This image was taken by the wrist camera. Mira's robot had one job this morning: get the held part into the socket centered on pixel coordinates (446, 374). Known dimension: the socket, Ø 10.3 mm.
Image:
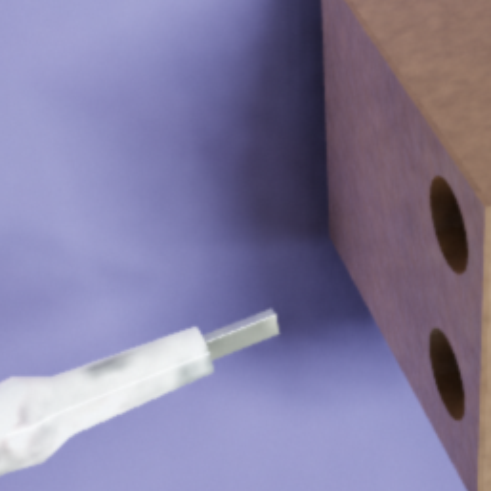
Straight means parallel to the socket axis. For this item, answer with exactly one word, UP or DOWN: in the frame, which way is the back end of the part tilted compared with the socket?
DOWN
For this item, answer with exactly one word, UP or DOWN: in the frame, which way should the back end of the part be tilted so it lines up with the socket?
UP
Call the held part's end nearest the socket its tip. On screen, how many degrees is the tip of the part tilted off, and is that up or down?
8°, up
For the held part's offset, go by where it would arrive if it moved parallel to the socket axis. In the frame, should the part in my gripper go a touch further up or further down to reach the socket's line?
down
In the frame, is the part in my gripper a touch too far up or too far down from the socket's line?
up
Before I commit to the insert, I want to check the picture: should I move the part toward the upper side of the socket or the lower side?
Move it toward the lower side in the picture.
